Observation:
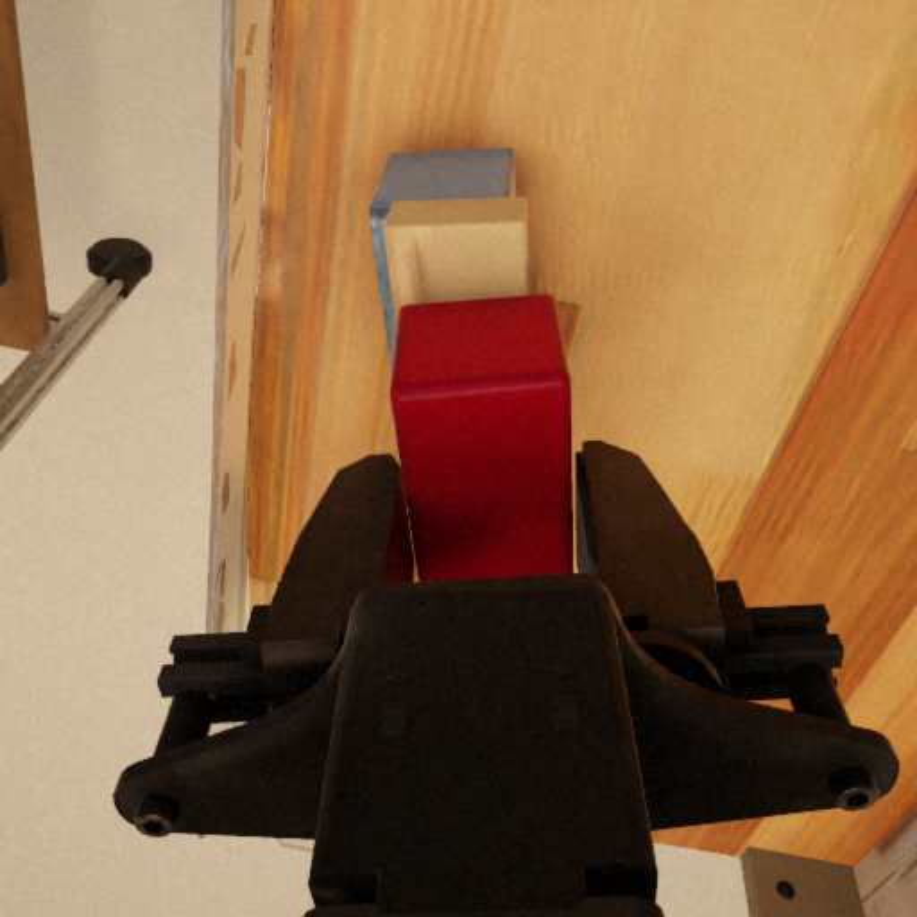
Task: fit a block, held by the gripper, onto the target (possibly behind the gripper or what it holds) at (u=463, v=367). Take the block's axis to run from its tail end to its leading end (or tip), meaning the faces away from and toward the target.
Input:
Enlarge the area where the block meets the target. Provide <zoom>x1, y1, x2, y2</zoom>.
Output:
<zoom>180, 170, 720, 710</zoom>
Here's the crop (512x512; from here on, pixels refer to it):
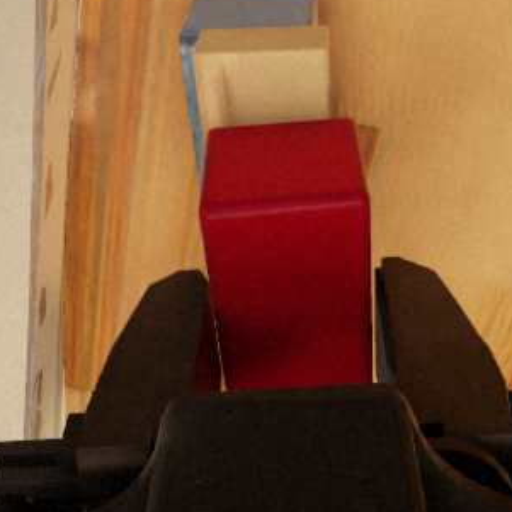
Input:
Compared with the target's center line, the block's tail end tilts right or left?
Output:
Right
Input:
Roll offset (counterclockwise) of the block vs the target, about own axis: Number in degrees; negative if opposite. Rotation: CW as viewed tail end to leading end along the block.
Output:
+1.0
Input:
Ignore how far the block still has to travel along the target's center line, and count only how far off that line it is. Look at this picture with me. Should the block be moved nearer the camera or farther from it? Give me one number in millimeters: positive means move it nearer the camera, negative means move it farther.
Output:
+12.7 mm
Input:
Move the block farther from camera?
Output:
No
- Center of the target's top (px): (268, 187)
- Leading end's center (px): (290, 246)
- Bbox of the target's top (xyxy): [189, 49, 334, 300]
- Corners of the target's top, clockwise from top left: (189, 52), (327, 49), (334, 300), (221, 299)
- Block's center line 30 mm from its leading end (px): (295, 337)
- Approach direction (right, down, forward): [0.10, -0.61, 0.79]
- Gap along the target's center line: 1.8 mm
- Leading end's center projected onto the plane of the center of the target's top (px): (291, 241)
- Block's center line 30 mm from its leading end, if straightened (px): (279, 339)
